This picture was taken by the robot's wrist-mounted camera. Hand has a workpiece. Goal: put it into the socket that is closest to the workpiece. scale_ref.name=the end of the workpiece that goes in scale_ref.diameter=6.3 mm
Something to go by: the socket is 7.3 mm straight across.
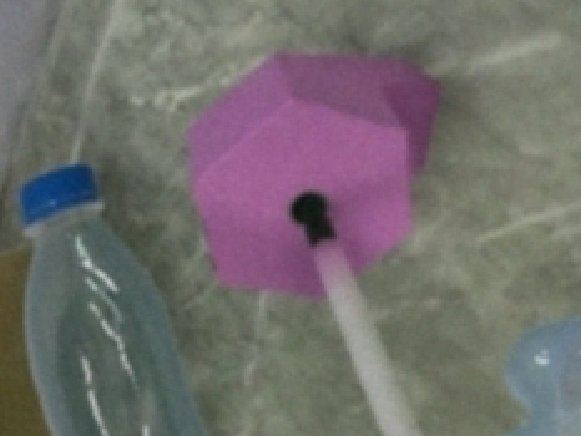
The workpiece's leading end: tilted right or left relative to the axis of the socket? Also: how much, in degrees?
0°
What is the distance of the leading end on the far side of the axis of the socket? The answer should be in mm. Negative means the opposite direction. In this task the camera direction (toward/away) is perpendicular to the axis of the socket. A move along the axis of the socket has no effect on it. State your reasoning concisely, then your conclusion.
Leading end at (313, 215), socket at (308, 208)
Gap along the axis ≈ 0.1 mm
Pushed straight in, it lands at (313, 215)
Its miss has a component of 7.8 px away from the camera
Scale that way ≈ 4.01 px/mm
Offset = 7.8 / 4.01 = 1.9 mm
Answer: +1.9
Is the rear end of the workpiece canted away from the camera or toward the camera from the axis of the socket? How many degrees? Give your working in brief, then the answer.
If it were straight, the workpiece would be seen about 32° from end-on
It's seen about 38° from end-on
Its rear end leans 38 - 32 = 6° away from the camera, so its leading end points toward the camera
Answer: Away, 6°
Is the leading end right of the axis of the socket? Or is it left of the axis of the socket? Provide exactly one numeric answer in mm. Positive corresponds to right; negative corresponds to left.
+0.4
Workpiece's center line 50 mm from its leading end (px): (383, 390)
